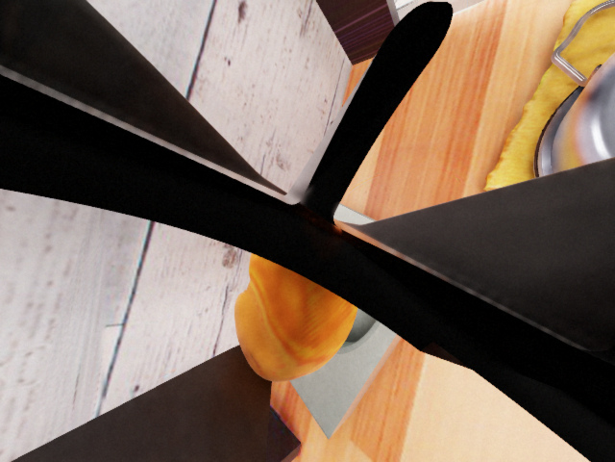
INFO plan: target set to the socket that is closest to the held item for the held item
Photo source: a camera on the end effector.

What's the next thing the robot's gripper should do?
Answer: Move the held item 9 mm away from the camera. Then slide it straight in.
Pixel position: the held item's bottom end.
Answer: [304, 294]
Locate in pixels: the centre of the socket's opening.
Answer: [341, 291]
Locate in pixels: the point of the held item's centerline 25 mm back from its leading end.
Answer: [257, 300]
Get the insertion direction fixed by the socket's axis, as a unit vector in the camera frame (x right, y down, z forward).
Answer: [0.62, 0.18, 0.77]
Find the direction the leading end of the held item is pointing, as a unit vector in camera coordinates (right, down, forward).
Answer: [0.61, 0.16, 0.77]
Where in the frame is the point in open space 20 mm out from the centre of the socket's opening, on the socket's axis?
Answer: [324, 293]
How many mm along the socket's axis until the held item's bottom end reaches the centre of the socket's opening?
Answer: 49 mm
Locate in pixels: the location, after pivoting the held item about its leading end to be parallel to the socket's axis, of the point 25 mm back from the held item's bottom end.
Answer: [257, 298]
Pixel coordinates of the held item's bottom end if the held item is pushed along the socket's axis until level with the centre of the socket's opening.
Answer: [355, 290]
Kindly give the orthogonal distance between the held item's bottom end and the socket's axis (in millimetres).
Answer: 9 mm
